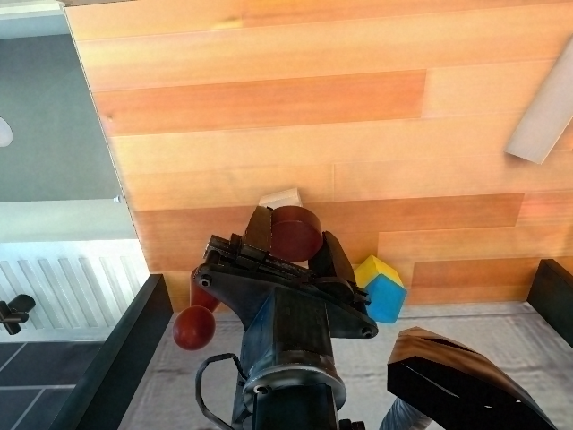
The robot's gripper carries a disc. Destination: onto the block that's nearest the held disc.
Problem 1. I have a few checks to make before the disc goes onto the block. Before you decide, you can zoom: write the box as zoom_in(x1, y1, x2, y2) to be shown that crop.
zoom_in(230, 150, 350, 270)
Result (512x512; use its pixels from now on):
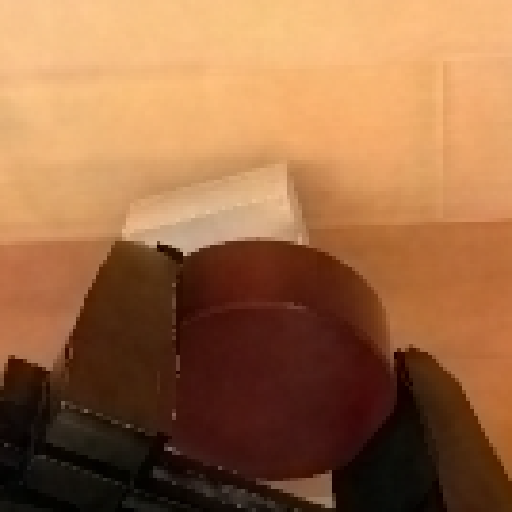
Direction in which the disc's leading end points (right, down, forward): [0.07, -0.67, 0.74]
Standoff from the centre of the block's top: 18 mm
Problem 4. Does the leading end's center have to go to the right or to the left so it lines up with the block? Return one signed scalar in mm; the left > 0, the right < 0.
7
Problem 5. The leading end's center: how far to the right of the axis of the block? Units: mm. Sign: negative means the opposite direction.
7
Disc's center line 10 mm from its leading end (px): (261, 374)
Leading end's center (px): (264, 329)
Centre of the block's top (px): (227, 288)
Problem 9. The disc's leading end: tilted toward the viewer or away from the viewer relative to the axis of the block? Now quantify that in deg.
16° toward
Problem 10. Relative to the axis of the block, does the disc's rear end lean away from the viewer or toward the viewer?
Away
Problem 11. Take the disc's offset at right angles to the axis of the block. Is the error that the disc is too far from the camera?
No
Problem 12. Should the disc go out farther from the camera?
Yes
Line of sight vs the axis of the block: 27°
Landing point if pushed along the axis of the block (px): (265, 279)
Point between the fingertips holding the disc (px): (258, 348)
